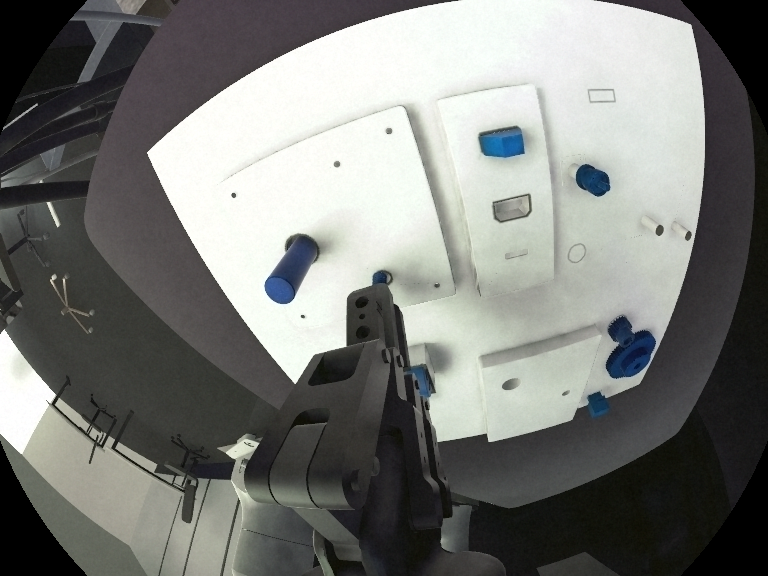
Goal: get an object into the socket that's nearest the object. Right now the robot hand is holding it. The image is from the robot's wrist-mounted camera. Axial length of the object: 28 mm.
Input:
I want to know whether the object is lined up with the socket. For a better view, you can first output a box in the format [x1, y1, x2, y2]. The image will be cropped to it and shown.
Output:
[330, 210, 430, 310]
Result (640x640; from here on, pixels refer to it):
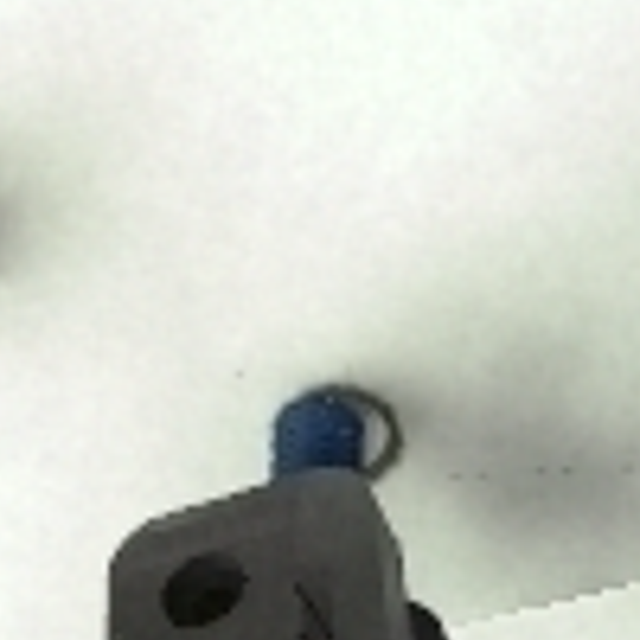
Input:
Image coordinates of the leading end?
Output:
[320, 423]
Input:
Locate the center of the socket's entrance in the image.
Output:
[336, 440]
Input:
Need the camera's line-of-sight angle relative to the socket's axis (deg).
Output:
33.5 degrees
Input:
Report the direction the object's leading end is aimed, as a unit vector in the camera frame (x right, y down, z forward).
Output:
[0.06, -0.77, 0.64]
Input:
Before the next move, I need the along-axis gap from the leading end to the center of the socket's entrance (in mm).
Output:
2.3 mm
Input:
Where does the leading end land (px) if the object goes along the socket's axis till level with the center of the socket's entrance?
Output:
[321, 409]
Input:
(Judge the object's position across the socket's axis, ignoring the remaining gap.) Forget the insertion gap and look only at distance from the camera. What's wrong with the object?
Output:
Too close to the camera.
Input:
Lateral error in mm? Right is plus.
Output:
-1.6 mm
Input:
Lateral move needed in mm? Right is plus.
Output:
1.6 mm
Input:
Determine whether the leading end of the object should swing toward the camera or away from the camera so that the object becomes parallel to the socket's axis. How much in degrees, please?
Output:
Unclear from this view: probably between 10.0 degrees away and 40.0 degrees away. I'd look again from closer, or from another side.
